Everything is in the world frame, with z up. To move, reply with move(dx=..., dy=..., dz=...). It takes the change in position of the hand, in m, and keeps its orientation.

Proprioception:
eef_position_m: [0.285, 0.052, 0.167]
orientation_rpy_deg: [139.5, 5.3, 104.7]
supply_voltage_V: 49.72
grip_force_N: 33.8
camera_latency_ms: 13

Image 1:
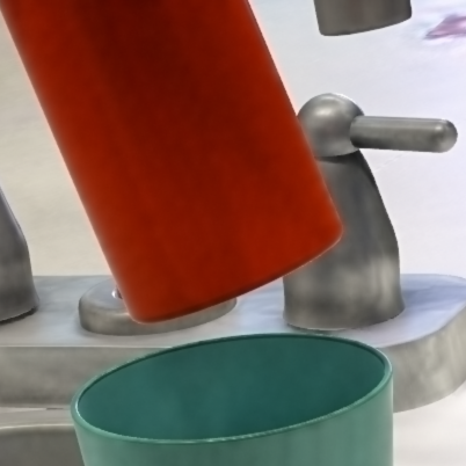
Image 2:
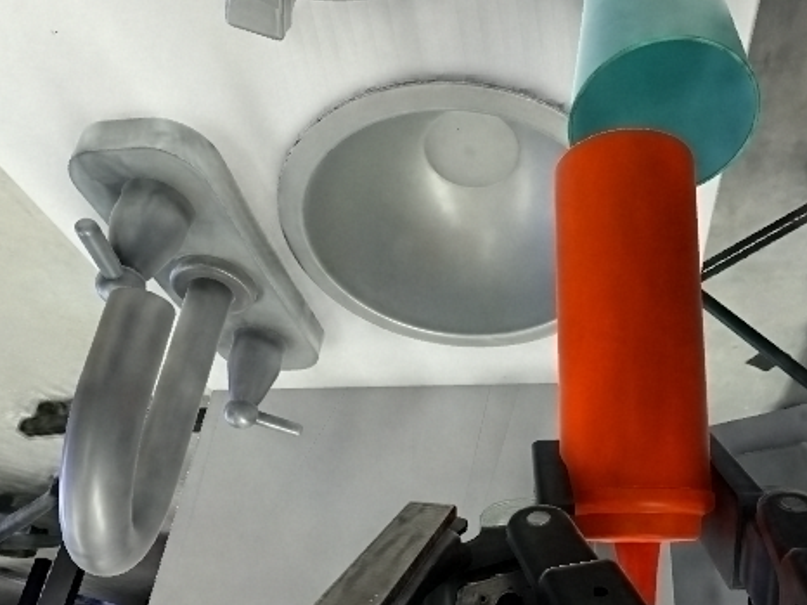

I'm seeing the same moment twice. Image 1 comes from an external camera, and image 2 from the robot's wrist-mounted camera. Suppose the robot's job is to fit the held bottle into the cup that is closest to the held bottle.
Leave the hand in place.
move(dx=0.000, dy=0.000, dz=0.000)
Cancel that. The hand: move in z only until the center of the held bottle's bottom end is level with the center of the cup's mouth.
move(dx=0.000, dy=0.000, dz=-0.013)
